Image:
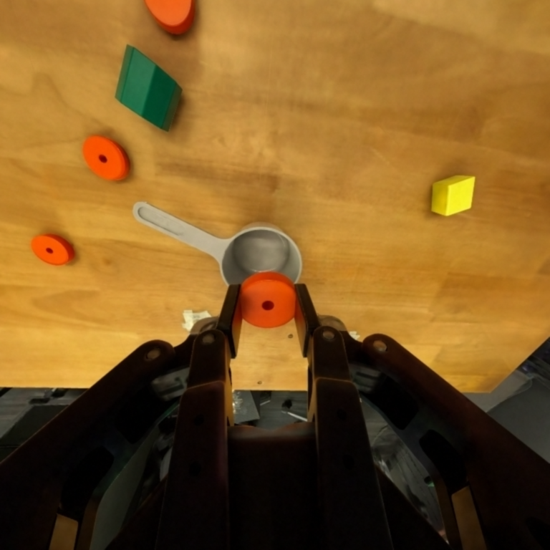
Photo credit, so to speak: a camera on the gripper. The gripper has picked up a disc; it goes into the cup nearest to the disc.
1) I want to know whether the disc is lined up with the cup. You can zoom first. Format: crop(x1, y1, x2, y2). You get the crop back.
crop(120, 130, 350, 360)
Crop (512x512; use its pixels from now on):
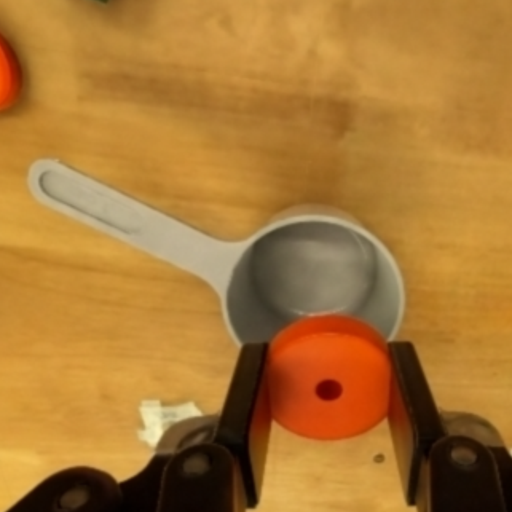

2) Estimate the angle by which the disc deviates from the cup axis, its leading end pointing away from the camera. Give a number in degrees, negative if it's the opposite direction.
-4

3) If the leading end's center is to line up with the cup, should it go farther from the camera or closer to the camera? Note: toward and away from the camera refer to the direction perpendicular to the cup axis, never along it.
Farther

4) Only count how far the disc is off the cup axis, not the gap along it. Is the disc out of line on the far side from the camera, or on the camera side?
On the camera side, 17.1 mm.

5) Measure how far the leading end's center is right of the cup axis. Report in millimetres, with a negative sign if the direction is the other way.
4.5

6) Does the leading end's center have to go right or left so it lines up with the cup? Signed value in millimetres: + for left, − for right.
4.5

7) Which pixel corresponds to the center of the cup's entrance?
(314, 307)

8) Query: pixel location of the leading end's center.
(329, 369)

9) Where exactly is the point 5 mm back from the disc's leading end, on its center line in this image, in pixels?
(329, 380)

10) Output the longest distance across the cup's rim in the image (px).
173 px

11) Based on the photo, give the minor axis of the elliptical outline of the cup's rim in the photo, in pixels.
156 px

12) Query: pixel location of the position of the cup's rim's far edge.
(317, 378)

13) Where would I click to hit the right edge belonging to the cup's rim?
(400, 304)

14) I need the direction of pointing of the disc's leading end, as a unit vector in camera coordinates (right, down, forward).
[-0.04, -0.51, 0.86]

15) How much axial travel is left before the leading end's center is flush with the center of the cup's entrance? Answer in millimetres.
79.2 mm

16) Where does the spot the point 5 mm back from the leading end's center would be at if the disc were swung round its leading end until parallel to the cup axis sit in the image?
(330, 379)

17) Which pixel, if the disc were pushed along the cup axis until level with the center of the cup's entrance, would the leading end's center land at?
(323, 272)

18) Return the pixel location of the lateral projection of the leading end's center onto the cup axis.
(316, 416)
